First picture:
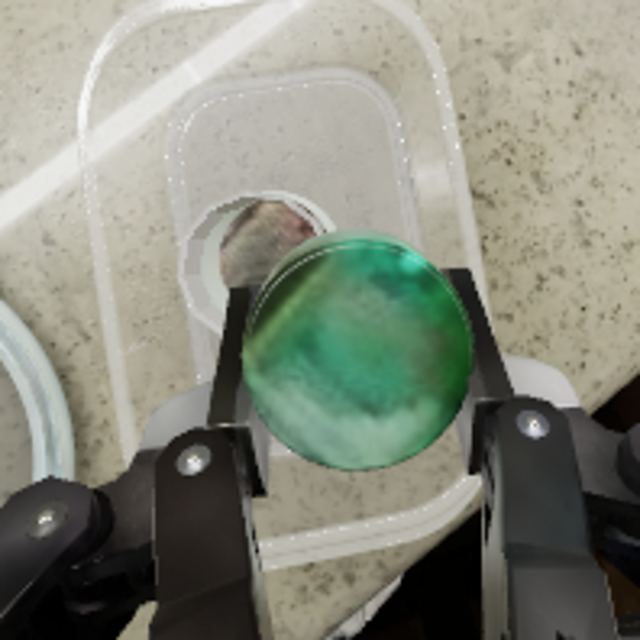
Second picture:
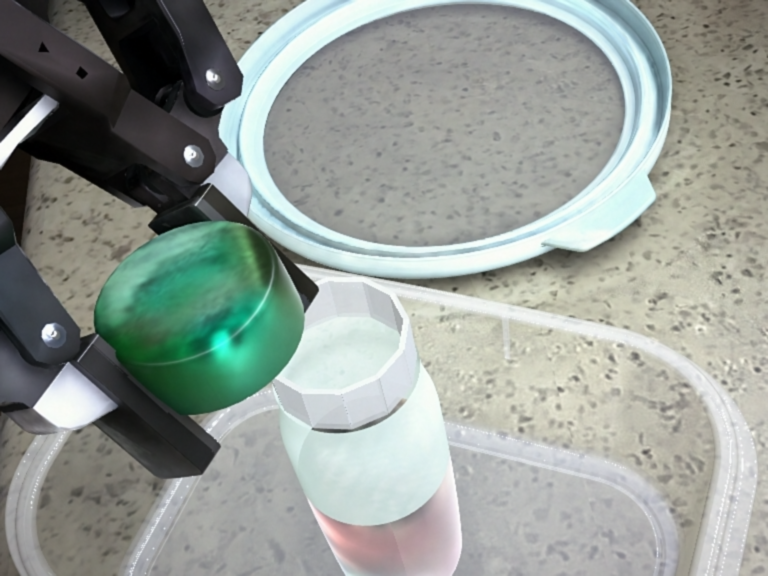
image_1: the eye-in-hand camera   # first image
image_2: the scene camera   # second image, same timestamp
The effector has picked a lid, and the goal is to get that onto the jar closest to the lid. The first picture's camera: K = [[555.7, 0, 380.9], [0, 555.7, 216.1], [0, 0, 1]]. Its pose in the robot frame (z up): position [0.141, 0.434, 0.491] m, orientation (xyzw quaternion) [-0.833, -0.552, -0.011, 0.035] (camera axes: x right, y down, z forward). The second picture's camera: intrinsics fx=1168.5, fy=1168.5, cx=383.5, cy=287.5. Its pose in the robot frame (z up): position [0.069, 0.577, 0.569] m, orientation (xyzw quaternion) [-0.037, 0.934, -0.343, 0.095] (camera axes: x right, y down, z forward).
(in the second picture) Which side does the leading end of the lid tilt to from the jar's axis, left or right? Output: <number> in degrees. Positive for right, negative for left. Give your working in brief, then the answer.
Leading end at [214, 339]
10 mm back along its center line: [197, 310]
If it were straight, that would be at [202, 311]
The difference has a component of 4.9 px left
At about 4.74 px/mm, that's 4.9 / 4.74 = 1.0 mm
Its back end leans asin(1.0 / 10) = 6° that way, so its leading end points right
Answer: 6
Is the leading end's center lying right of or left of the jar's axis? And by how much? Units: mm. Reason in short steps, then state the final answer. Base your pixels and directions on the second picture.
Leading end at [214, 339], jar at [334, 333]
Gap along the axis ≈ 19.0 mm
Pushed straight on, it lands at [236, 390]
Its miss has a component of 111.5 px left
Scale that way ≈ 4.29 px/mm
Offset = 111.5 / 4.29 = 26.0 mm
Answer: 26.0 mm left
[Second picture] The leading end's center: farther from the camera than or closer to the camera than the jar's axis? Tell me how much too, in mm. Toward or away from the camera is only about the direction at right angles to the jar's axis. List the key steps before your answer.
Leading end at [214, 339], jar at [334, 333]
Gap along the axis ≈ 19.0 mm
Pushed straight on, it lands at [236, 390]
Its miss has a component of 20.3 px closer to the camera
Scale that way ≈ 3.29 px/mm
Offset = 20.3 / 3.29 = 6.2 mm
Answer: 6.2 mm closer
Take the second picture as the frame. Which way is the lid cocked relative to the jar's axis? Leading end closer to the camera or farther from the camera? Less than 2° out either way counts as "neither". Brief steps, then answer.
If it were straight, the lid would be seen about 42° from end-on
It's seen about 47° from end-on
Its back end leans 47 - 42 = 5° farther from the camera, so its leading end points closer to the camera
Answer: closer
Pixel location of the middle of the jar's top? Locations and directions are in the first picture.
[254, 266]
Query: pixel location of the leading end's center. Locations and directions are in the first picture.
[356, 330]
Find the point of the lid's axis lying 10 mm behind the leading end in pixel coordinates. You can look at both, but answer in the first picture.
[358, 345]
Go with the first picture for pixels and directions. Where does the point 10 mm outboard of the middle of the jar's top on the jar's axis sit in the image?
[247, 268]
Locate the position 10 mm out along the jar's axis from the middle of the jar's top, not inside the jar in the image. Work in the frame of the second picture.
[326, 306]
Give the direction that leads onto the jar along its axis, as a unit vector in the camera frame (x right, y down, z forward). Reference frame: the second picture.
[0.15, 0.65, 0.75]
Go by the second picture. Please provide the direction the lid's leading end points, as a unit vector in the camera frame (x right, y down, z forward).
[0.27, 0.66, 0.70]
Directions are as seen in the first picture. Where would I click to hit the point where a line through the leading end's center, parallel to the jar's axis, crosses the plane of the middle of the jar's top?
[355, 317]
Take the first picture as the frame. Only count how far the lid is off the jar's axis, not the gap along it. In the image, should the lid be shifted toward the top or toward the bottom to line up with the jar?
Toward the top
